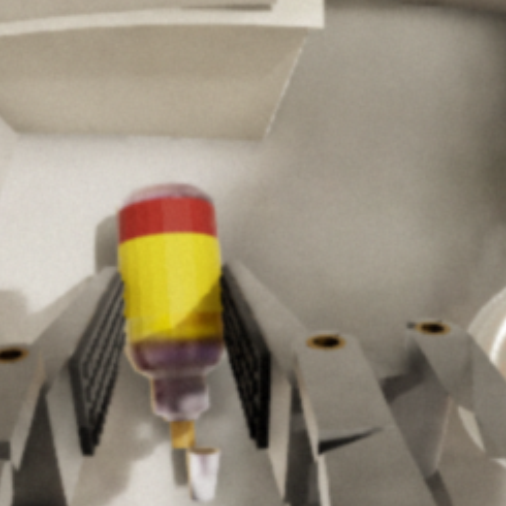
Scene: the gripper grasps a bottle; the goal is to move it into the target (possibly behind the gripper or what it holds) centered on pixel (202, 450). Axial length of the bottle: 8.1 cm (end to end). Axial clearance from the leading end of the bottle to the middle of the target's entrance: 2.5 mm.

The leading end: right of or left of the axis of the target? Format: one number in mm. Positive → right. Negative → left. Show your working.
Leading end at (183, 445), target at (202, 450)
Gap along the axis ≈ 2.5 mm
Pushed straight in, it lands at (183, 453)
Its miss has a component of 19.1 px left
Scale that way ≈ 3.21 px/mm
Offset = 19.1 / 3.21 = 6.0 mm
Answer: -6.0

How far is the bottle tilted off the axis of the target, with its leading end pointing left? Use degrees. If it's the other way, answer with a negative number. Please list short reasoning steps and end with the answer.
Leading end at (183, 445)
50 mm back along its center line: (171, 288)
If it were straight, that would be at (185, 287)
The difference has a component of 14.6 px left
At about 3.19 px/mm, that's 14.6 / 3.19 = 4.6 mm
Its tail end leans asin(4.6 / 50) = 5° that way, so its leading end points right
Answer: -5

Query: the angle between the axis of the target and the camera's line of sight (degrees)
76°

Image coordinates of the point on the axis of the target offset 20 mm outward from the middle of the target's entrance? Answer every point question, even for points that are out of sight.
(203, 390)

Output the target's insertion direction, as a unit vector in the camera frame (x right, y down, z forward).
[-0.01, 0.97, -0.25]

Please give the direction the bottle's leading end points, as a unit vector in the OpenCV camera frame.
[0.08, 0.95, -0.29]
